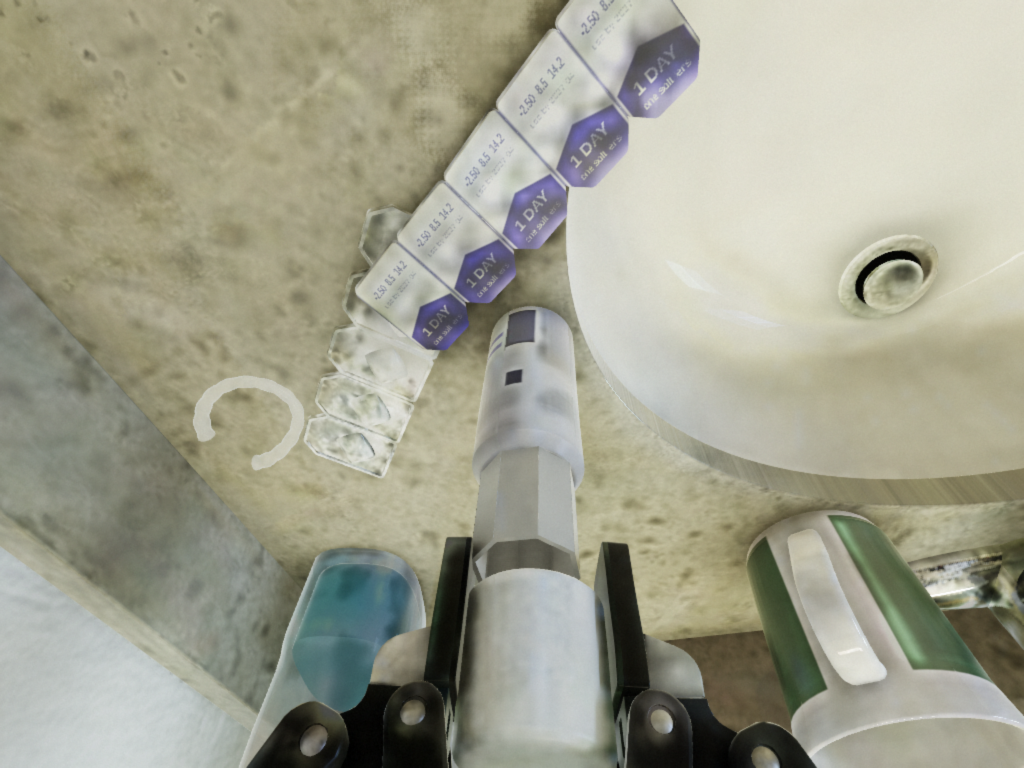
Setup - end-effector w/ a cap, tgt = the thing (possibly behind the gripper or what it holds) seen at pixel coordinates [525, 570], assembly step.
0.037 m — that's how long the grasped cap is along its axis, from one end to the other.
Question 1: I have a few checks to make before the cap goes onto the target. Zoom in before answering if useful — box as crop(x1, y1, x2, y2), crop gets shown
crop(250, 378, 640, 768)
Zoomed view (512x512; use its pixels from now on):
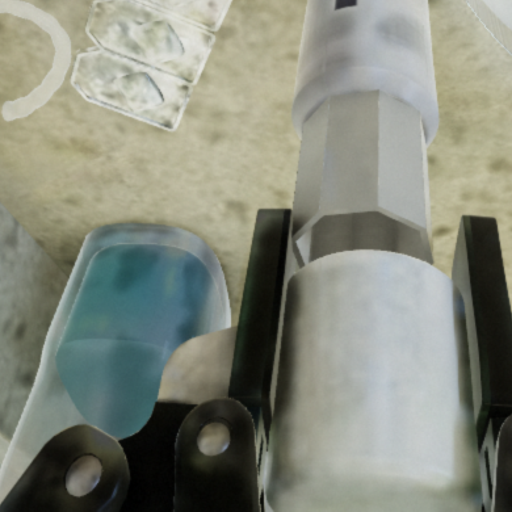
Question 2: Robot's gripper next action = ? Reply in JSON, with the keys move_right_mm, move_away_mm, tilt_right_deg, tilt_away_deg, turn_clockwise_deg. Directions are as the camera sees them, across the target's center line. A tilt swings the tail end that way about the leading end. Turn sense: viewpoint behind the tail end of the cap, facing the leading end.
{"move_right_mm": -2.6, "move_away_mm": -3.5, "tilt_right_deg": 0, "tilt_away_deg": -1, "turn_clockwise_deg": 0}
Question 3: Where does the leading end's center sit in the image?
[373, 296]
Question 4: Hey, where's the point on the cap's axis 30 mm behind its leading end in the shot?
[369, 467]
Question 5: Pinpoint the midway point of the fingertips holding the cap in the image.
[373, 237]
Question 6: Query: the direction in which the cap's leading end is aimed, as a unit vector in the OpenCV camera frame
[0.05, -0.60, 0.80]
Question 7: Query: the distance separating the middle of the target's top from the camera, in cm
15.1 cm
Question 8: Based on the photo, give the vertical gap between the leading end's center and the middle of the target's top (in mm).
7.5 mm
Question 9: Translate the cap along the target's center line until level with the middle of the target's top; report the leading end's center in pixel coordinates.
[373, 262]
